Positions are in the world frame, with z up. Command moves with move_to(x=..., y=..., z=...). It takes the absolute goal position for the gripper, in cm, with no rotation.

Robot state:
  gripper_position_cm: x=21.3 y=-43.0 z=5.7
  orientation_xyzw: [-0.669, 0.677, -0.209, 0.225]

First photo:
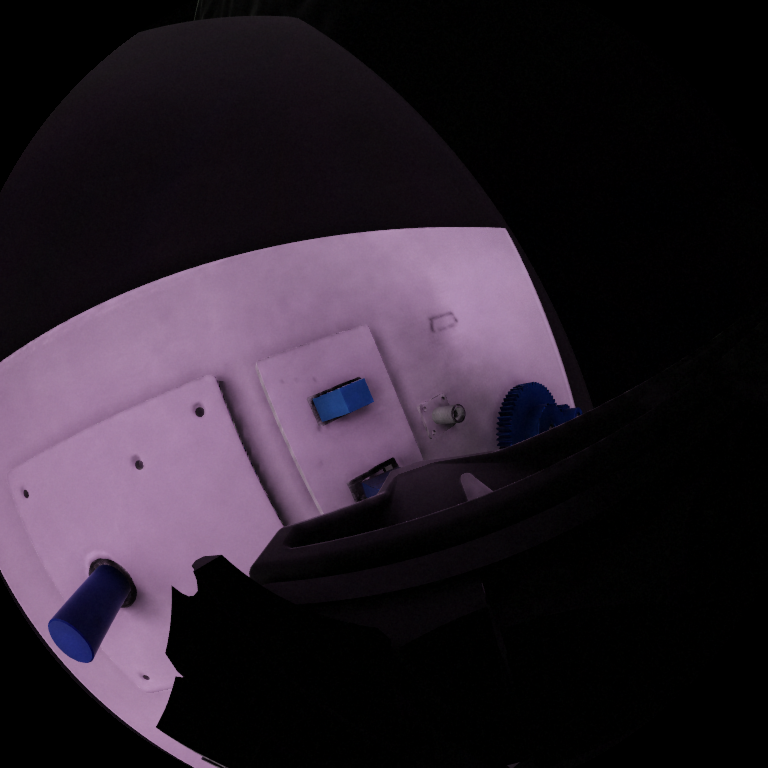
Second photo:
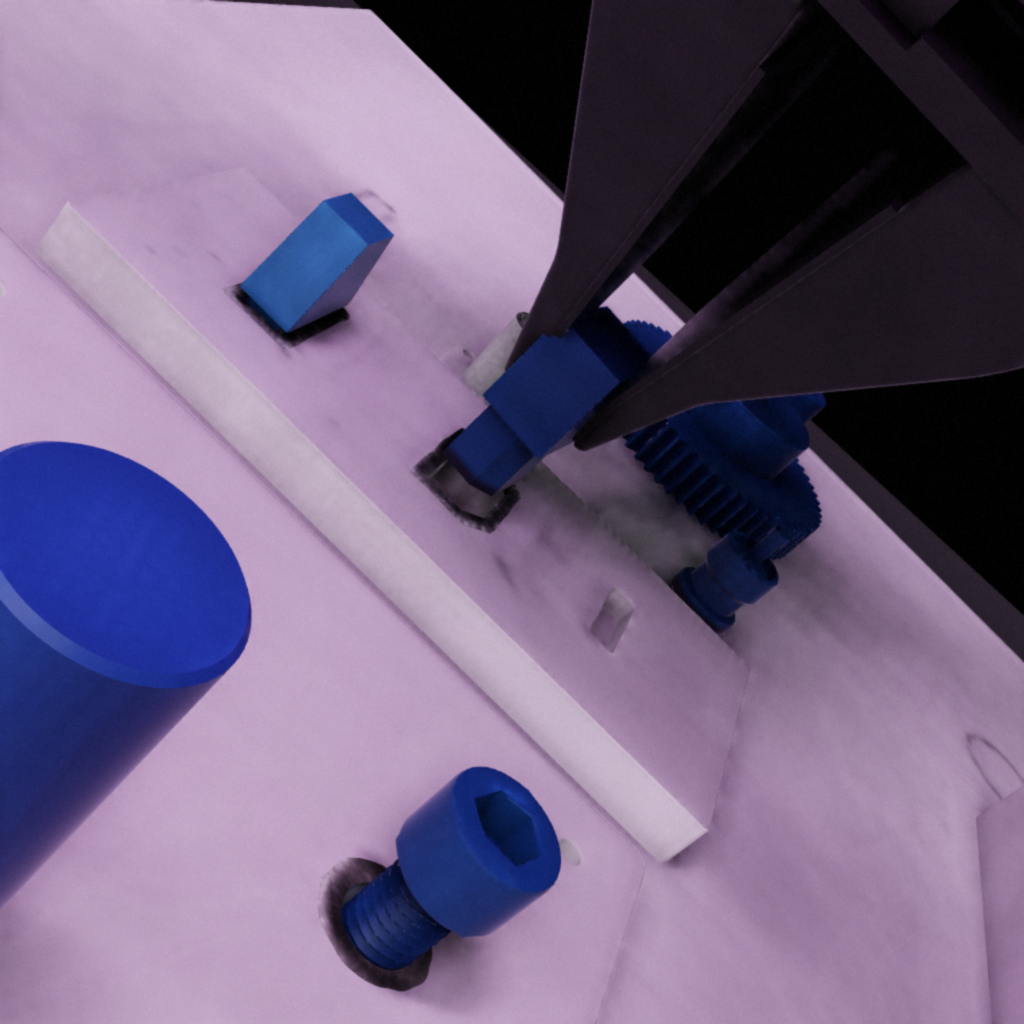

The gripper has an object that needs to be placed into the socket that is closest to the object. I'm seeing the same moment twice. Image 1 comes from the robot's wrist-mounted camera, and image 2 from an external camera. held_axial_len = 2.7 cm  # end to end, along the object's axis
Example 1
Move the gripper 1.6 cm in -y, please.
move_to(x=21.3, y=-44.6, z=5.7)
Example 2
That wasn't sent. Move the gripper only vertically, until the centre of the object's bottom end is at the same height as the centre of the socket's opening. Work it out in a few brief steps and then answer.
Now at x=21.3 y=-43.0 z=5.7
Move by x=0.0 y=0.0 z=-0.3
x: 21.3 + 0.0 = 21.3
y: -43.0 + 0.0 = -43.0
z: 5.7 - 0.3 = 5.4
Answer: move_to(x=21.3, y=-43.0, z=5.4)
